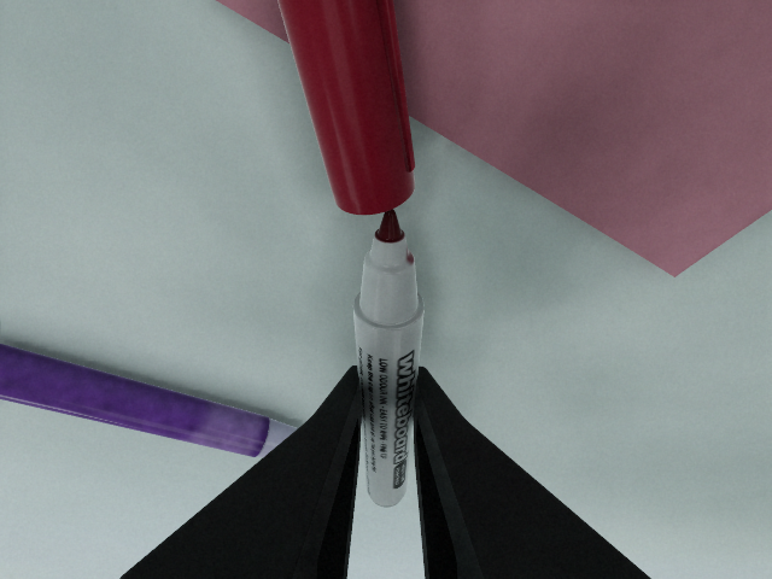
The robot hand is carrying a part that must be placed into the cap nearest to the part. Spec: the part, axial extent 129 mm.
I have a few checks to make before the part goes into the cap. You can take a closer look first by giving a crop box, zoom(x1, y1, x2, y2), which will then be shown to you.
zoom(260, 120, 470, 330)
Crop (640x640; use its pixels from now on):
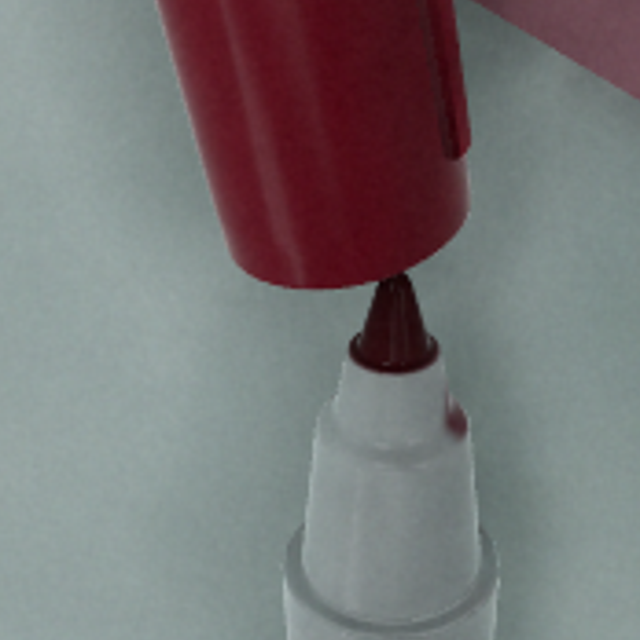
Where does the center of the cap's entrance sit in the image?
(348, 218)
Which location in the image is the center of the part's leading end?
(395, 264)
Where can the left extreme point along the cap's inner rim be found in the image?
(240, 242)
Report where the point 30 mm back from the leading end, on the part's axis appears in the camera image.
(390, 604)
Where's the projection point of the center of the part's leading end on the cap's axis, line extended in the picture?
(354, 243)
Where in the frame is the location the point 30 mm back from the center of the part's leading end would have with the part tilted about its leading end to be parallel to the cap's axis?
(457, 582)
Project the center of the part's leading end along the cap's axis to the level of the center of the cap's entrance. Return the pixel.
(390, 238)
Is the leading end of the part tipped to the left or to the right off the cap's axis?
Right
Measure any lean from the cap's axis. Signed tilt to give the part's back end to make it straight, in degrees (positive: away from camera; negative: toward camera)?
+3°
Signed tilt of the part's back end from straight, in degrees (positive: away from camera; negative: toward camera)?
-3°
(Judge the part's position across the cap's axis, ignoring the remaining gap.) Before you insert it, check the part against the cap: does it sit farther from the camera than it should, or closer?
Closer
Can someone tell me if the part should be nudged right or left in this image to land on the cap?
It should be nudged left.
